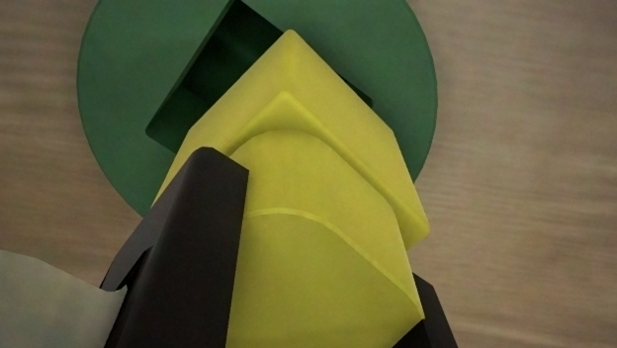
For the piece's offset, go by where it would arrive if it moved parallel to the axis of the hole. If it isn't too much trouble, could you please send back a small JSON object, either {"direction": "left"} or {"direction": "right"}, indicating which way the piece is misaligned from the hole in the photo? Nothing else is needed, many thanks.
{"direction": "right"}

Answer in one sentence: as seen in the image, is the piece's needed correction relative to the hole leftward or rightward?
Its needed correction is leftward.

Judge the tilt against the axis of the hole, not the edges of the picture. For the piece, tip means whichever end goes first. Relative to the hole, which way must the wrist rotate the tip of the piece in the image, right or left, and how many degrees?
Right, 2 degrees

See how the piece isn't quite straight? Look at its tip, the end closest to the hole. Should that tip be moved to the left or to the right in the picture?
Right

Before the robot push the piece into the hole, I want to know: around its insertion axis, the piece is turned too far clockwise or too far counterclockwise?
Too far clockwise

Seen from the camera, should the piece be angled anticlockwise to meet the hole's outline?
Yes

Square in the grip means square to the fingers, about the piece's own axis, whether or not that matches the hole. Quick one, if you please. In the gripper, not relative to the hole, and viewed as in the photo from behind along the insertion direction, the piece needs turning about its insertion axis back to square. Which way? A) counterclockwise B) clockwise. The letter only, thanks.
A

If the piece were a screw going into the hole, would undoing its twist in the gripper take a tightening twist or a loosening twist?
It would take a loosening twist of 9 degrees.
